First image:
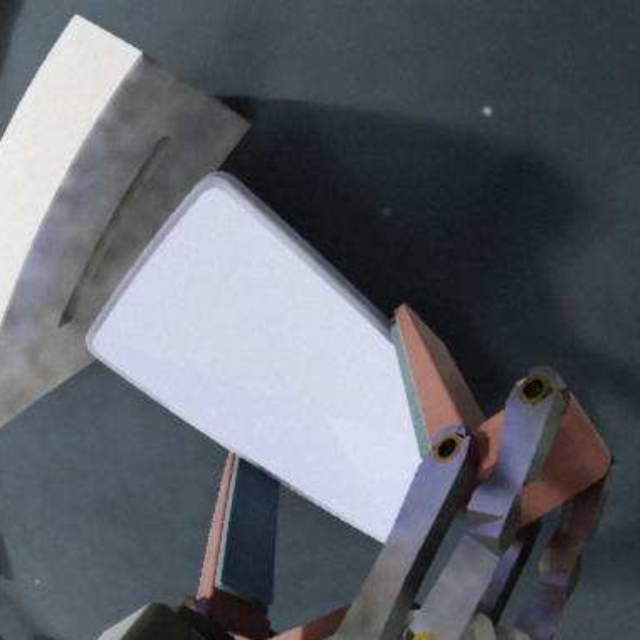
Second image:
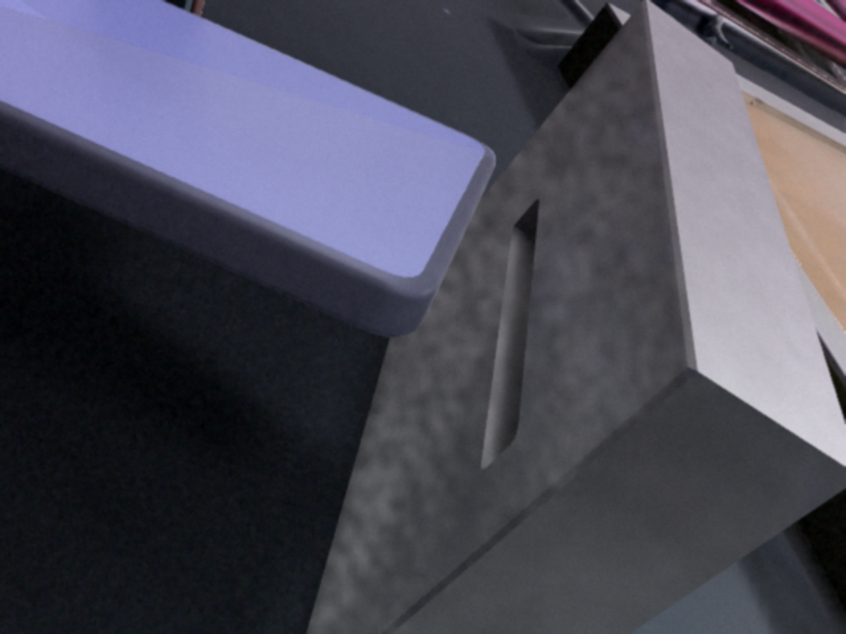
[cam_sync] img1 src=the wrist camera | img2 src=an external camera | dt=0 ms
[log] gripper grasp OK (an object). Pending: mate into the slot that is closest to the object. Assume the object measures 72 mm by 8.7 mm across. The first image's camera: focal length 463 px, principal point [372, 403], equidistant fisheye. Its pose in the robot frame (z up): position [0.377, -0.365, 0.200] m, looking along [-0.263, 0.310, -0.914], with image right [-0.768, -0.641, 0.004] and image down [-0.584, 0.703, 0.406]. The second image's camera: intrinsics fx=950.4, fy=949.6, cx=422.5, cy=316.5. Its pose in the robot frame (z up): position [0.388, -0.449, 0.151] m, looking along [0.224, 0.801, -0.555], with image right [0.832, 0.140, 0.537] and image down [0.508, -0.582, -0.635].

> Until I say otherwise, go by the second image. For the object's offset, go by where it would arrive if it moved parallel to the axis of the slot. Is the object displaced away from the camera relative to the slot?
No

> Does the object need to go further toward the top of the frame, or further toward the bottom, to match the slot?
Further toward the bottom

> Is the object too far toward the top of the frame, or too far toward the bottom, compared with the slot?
Too far toward the top

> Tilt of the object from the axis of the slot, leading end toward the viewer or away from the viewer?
Toward

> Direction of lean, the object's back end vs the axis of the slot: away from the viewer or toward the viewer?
Away

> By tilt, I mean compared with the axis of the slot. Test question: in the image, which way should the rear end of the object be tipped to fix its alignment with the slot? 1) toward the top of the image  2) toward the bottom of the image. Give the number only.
1

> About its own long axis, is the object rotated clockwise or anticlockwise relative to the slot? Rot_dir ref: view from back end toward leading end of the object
Anticlockwise

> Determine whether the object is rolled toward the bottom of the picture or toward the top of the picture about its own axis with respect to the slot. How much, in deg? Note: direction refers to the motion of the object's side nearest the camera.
7 degrees up
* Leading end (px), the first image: [137, 259]
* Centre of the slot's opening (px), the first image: [107, 236]
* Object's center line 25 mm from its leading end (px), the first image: [202, 311]
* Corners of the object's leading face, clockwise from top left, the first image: [206, 172], [214, 167], [91, 329], [80, 342]
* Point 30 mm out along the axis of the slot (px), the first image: [176, 289]
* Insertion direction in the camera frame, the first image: [-0.77, -0.58, -0.26]
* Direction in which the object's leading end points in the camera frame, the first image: [-0.66, -0.55, -0.51]
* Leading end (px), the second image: [464, 232]
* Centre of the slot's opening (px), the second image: [514, 312]
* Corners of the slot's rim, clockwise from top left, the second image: [539, 194], [517, 438], [479, 473], [512, 226]
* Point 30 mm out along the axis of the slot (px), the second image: [372, 223]
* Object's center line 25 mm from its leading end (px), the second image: [325, 170]
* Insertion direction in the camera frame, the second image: [0.83, 0.51, 0.22]
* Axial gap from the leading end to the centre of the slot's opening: 17.5 mm
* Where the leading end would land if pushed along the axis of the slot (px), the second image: [550, 286]
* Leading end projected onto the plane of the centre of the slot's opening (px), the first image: [96, 227]

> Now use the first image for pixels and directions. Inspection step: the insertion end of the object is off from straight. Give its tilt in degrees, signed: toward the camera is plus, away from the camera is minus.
15°
